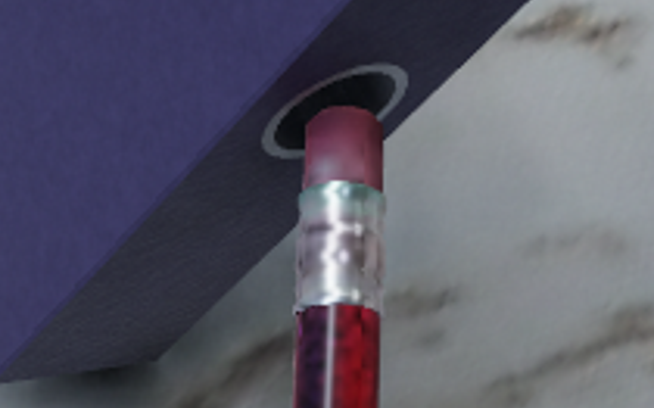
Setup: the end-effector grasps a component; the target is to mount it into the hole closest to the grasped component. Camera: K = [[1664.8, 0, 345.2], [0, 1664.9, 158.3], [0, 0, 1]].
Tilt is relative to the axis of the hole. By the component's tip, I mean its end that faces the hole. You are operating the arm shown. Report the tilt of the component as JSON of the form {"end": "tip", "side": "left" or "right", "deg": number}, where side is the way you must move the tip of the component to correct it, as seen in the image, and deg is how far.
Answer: {"end": "tip", "side": "left", "deg": 26}
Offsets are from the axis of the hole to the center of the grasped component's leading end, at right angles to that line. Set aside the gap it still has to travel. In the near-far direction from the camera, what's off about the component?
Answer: It's too near the camera.
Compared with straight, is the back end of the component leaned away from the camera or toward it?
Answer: Toward the camera
